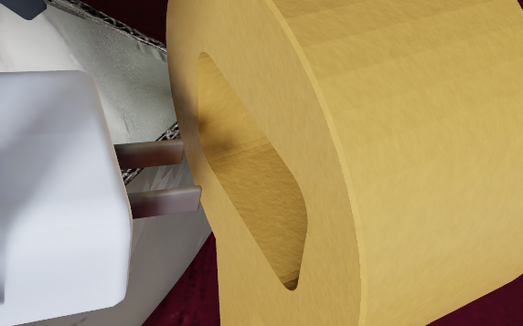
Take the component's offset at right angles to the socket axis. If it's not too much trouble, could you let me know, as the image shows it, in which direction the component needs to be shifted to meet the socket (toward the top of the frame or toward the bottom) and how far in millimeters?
Toward the bottom of the frame, 3 mm

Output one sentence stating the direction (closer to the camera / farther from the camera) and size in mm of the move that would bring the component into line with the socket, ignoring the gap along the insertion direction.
Move it 3 mm closer to the camera.

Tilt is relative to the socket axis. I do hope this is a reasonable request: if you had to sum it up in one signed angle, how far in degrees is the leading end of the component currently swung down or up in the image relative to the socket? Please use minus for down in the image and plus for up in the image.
-11.4°
